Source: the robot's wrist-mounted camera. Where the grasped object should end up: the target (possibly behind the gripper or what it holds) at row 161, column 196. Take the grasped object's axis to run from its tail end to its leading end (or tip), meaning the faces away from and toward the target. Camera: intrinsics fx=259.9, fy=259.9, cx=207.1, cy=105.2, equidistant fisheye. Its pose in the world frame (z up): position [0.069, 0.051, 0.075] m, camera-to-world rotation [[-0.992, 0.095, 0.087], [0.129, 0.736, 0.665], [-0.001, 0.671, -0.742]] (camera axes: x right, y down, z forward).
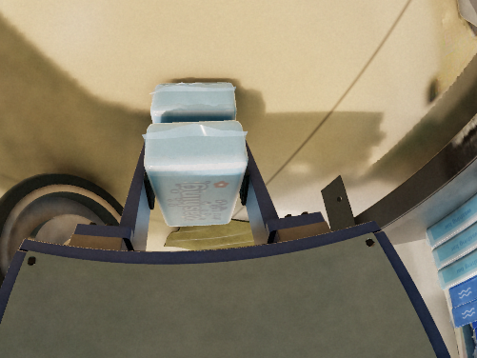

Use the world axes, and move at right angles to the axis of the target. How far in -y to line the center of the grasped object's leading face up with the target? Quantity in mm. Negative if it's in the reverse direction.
-3.1
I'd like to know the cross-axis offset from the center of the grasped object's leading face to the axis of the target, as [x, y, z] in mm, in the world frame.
[0.3, 3.1, 0.0]
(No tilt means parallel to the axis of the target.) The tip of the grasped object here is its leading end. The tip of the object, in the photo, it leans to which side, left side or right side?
left
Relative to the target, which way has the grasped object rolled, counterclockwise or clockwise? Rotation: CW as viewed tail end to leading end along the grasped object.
clockwise
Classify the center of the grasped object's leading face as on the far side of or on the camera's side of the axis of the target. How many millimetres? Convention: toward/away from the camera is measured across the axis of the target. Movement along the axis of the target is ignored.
3.1 mm to the camera's side
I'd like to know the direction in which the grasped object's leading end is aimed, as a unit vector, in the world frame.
[0.06, -0.08, -0.99]
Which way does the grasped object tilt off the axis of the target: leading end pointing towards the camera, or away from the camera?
towards
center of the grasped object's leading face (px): (195, 165)
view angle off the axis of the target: 54 deg
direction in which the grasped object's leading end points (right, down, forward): [-0.07, -0.72, 0.69]
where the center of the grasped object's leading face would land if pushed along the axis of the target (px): (195, 158)
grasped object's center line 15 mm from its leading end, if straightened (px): (194, 184)
